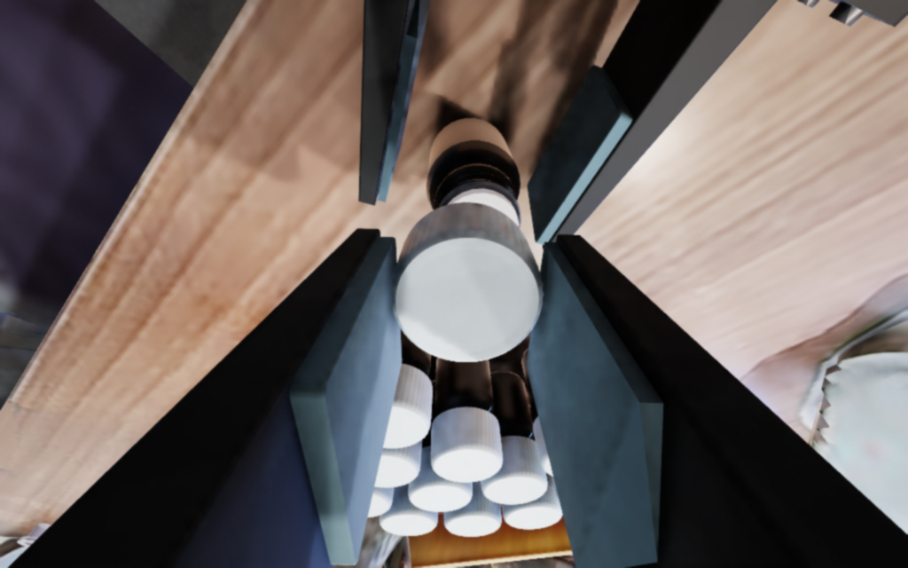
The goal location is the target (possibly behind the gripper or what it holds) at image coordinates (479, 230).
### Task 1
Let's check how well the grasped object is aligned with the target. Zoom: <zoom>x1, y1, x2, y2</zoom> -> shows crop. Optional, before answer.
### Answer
<zoom>390, 120, 640, 370</zoom>
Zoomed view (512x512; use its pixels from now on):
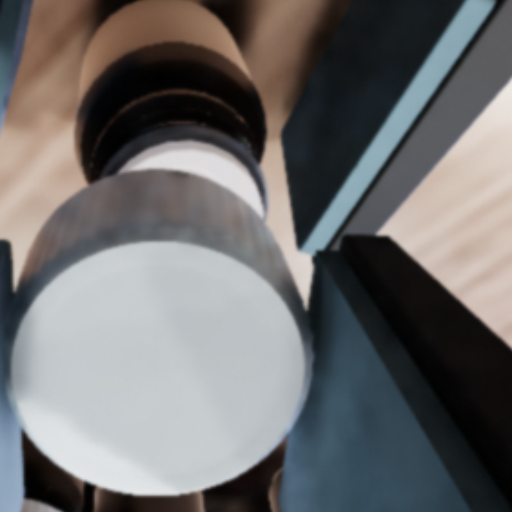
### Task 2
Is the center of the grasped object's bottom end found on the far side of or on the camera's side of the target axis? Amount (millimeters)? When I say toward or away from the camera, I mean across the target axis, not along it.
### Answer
4.8 mm to the far side
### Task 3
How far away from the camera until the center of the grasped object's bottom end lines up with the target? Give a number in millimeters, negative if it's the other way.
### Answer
-4.8
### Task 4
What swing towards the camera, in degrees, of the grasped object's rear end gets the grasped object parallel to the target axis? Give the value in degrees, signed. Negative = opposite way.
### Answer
-9.1
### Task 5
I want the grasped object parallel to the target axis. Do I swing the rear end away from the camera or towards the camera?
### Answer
away
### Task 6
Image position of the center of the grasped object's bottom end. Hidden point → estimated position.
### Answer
(154, 298)
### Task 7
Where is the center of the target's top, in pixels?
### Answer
(182, 226)
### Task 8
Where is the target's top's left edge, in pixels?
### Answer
(101, 235)
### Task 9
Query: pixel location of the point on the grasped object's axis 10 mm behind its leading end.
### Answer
(155, 345)
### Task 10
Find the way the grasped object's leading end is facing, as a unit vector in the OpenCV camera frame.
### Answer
[0.01, -0.47, 0.88]
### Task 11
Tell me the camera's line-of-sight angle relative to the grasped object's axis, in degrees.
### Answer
24.9
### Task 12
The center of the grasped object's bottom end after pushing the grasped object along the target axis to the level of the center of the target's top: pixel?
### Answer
(151, 269)
